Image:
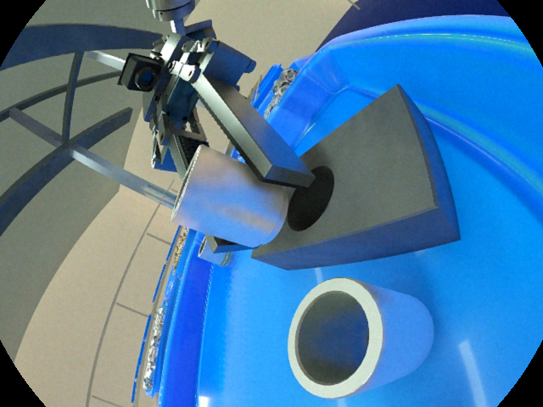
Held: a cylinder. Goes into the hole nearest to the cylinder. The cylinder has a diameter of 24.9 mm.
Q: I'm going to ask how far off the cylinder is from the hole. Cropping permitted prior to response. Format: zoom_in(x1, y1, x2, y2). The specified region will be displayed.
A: zoom_in(120, 90, 360, 330)
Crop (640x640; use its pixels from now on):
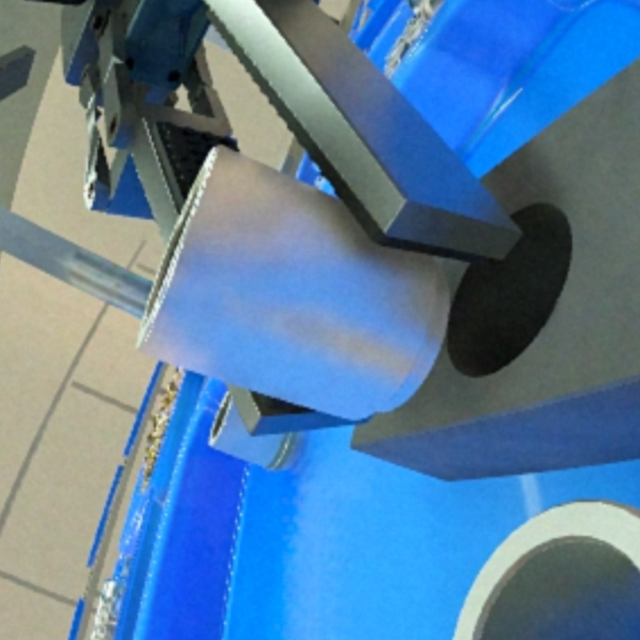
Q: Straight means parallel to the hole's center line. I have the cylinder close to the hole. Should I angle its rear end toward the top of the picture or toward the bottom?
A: Top
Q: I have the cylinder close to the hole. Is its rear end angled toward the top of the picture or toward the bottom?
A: Bottom
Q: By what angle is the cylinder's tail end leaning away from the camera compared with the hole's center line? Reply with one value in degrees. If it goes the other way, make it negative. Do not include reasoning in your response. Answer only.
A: -6
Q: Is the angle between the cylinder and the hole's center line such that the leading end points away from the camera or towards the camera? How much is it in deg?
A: away, 6 degrees
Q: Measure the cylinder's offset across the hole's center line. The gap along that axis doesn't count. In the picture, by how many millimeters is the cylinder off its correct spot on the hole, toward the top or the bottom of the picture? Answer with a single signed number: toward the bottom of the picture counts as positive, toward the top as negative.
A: +12 mm
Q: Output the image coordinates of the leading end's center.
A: [401, 334]
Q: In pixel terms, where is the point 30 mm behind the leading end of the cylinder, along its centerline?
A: [180, 249]
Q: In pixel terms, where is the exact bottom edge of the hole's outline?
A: [459, 372]
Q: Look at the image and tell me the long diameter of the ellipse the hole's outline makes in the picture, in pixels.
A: 192 px
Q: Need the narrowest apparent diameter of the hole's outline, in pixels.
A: 96 px
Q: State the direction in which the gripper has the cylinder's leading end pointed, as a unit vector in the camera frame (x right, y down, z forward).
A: [0.82, 0.34, 0.46]
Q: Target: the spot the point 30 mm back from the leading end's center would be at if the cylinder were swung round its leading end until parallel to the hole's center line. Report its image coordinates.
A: [187, 232]
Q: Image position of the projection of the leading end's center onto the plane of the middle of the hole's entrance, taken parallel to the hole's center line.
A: [471, 367]
